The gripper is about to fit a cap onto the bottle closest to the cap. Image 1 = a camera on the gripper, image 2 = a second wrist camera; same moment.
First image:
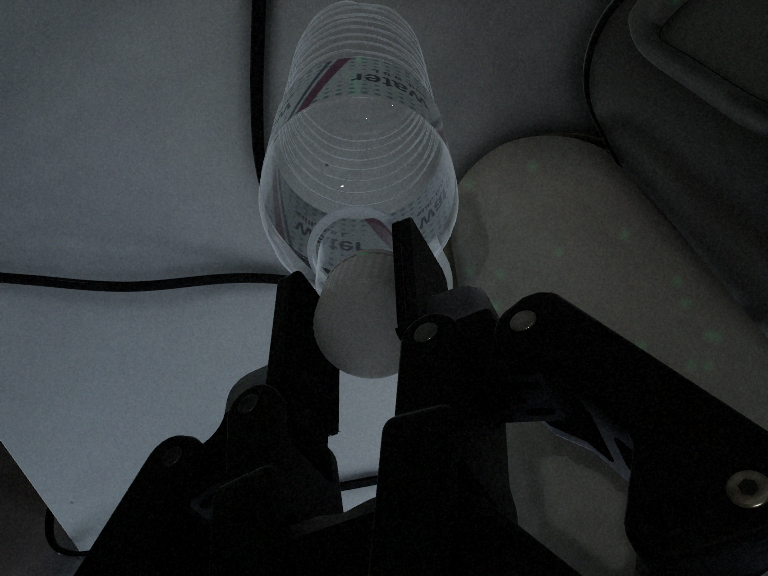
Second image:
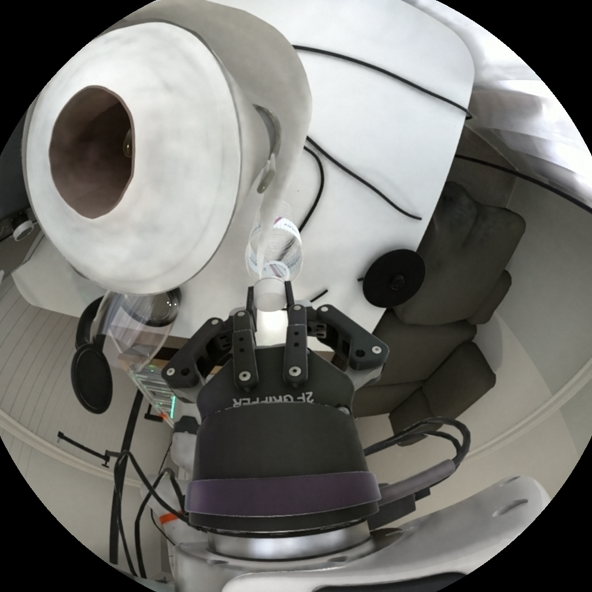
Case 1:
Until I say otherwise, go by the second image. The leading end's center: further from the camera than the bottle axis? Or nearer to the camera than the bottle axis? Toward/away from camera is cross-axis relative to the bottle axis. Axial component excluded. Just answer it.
Nearer

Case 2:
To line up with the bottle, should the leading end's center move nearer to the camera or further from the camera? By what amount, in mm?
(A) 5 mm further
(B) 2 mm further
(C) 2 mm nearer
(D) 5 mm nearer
B

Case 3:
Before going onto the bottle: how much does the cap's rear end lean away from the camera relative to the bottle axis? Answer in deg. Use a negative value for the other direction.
11

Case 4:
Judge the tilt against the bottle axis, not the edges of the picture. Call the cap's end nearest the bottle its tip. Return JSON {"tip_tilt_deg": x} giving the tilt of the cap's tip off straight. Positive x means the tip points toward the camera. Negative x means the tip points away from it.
{"tip_tilt_deg": 11}

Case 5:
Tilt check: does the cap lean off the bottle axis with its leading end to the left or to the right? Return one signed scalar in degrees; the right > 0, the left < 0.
-3
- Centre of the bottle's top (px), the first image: [357, 285]
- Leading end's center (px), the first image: [376, 298]
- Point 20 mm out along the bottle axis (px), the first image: [357, 331]
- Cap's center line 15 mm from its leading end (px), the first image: [370, 325]
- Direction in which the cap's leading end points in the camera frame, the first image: [0.09, -0.41, 0.91]
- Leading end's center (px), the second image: [269, 287]
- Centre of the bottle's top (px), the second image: [274, 284]
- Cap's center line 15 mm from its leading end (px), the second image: [270, 300]
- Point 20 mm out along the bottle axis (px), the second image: [274, 298]
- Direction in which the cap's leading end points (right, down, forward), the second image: [-0.11, -0.76, 0.64]
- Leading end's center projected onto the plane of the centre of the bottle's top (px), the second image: [269, 283]
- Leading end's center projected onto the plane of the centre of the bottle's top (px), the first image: [375, 285]

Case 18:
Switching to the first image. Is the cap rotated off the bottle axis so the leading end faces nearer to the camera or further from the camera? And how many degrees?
Further, 9°

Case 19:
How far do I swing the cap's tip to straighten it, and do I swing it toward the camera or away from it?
9°, toward the camera
